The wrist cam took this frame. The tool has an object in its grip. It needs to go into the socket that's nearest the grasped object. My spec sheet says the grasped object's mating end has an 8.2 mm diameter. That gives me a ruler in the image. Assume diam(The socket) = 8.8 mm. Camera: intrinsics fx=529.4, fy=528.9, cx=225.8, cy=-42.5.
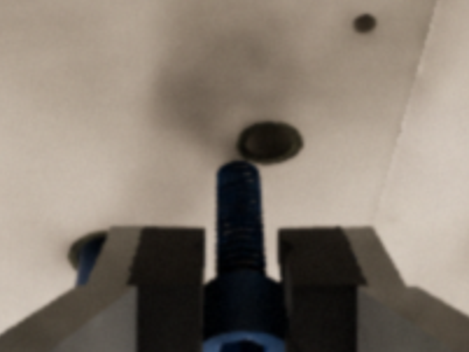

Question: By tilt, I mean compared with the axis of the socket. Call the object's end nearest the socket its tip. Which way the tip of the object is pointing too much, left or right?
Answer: It points too much to the right.
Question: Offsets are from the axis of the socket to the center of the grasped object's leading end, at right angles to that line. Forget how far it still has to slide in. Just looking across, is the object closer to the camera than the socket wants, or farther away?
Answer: farther away
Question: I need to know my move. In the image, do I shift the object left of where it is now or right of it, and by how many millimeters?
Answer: Right of it, 6.3 mm
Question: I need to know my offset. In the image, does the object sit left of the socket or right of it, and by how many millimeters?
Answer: Left of it, 6.3 mm
